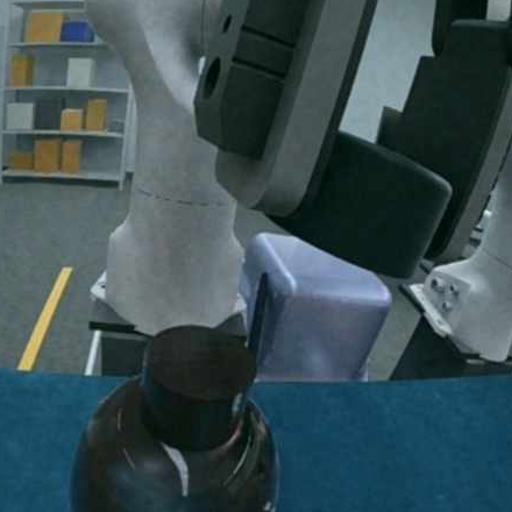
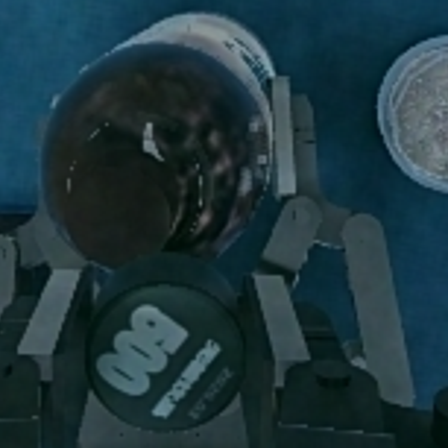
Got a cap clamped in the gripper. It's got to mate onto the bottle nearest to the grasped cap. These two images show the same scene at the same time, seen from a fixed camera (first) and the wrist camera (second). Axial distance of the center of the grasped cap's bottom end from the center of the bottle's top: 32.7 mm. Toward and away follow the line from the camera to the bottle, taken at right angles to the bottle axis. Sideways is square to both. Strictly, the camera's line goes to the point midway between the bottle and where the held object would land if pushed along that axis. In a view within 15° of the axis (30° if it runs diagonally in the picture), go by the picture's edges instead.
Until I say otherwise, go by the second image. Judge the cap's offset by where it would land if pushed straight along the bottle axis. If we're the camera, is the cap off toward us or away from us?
away from us
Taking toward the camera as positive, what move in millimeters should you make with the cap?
2 mm
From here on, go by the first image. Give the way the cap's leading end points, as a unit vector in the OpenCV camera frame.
[-0.26, 0.83, 0.50]
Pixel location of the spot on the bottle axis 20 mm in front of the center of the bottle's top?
(219, 273)
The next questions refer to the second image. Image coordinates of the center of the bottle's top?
(117, 218)
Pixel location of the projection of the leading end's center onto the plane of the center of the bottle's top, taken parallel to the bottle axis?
(187, 263)
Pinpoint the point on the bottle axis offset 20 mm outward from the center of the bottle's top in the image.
(98, 247)
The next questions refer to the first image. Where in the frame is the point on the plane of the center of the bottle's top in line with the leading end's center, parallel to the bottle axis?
(285, 384)
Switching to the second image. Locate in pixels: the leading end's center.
(166, 323)
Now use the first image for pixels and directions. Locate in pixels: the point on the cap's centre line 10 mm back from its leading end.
(360, 180)
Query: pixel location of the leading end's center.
(338, 236)
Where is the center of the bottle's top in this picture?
(201, 357)
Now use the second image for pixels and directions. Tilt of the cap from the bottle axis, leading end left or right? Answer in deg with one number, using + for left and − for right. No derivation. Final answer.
+6
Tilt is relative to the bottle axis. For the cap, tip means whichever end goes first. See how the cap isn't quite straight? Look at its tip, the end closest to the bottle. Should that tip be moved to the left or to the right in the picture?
Right
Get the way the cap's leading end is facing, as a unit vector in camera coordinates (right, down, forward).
[0.02, -0.25, 0.97]
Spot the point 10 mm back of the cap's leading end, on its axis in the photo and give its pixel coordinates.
(165, 347)
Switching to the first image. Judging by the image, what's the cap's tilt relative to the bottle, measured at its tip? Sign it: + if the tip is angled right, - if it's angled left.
-6°
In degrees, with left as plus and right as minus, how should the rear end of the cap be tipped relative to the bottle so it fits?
+6°
